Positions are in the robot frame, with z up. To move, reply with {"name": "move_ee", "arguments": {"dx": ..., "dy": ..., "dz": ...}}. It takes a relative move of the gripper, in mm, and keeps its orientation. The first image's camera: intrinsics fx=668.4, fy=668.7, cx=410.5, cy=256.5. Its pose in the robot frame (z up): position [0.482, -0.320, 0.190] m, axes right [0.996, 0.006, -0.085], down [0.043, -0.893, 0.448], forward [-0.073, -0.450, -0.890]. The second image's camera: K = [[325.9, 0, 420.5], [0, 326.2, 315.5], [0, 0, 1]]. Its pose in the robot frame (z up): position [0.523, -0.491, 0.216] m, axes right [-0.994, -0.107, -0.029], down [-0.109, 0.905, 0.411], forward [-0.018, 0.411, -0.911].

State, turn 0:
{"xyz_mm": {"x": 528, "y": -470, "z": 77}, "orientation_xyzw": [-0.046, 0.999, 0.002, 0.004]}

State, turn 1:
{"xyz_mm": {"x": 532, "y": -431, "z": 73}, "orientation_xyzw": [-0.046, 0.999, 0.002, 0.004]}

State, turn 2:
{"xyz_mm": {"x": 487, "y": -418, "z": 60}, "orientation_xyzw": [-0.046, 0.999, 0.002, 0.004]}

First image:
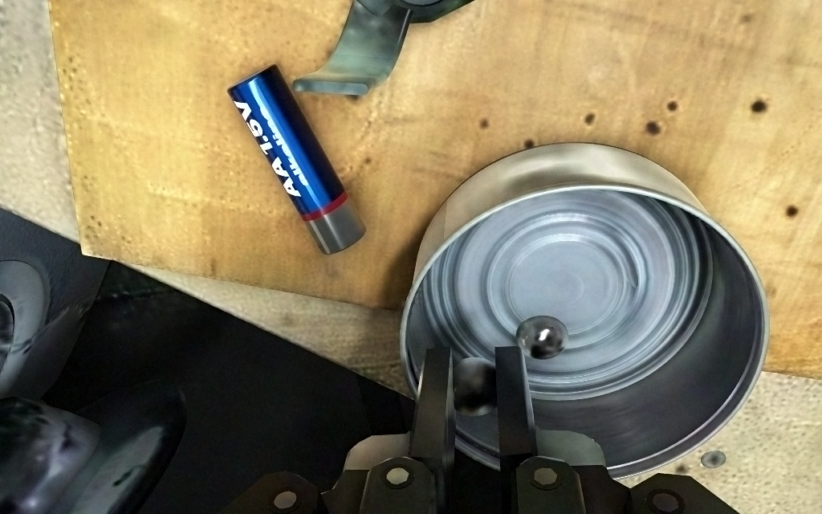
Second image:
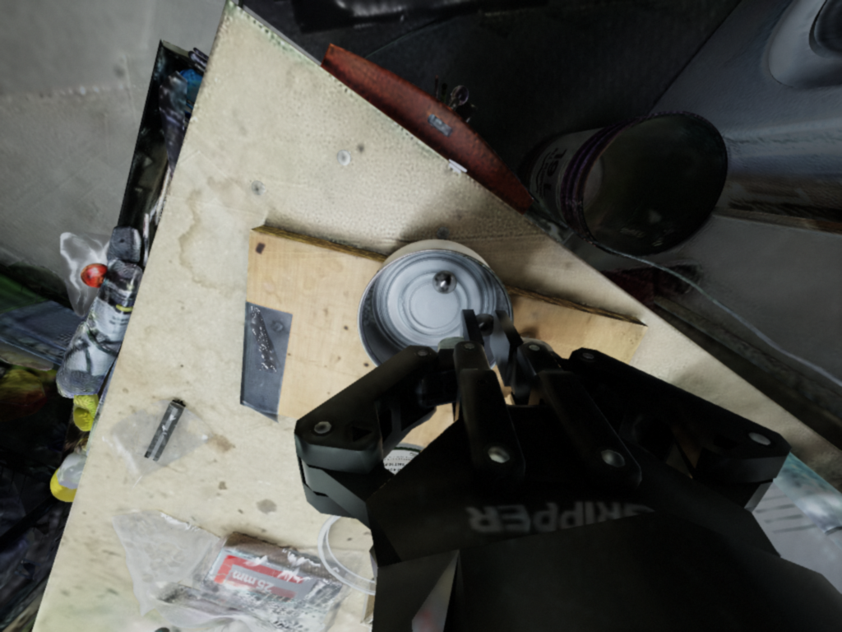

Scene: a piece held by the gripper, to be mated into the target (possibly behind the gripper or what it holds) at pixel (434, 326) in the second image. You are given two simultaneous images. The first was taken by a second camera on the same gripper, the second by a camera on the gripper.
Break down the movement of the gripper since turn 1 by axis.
{"x": -45, "y": 13, "z": -13}
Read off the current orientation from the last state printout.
[-0.046, 0.999, 0.002, 0.004]
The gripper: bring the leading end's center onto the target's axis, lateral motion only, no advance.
{"name": "move_ee", "arguments": {"dx": 24, "dy": 7, "dz": 0}}
